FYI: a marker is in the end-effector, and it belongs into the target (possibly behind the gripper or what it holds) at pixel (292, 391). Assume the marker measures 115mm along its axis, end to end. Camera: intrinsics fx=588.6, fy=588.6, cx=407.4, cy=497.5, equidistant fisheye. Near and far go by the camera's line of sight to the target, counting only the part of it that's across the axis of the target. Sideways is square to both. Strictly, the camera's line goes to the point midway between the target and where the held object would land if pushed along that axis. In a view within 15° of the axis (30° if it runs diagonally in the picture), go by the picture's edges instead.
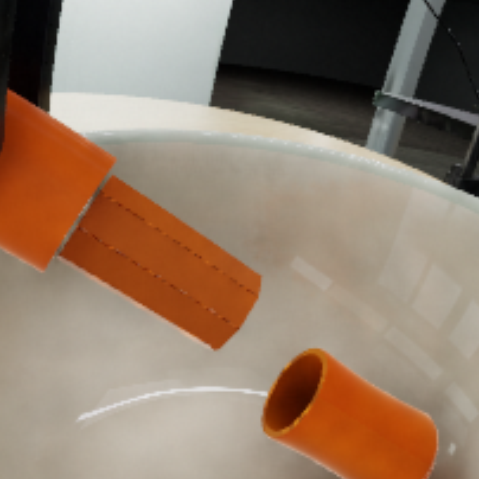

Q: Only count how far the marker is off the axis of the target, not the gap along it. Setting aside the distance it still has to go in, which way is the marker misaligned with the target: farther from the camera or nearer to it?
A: Nearer
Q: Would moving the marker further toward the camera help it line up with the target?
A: No
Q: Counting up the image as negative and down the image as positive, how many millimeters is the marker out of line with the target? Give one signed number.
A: -5.6 mm
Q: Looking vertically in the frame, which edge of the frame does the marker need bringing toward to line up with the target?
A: The bottom edge
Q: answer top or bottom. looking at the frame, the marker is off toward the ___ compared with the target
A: top
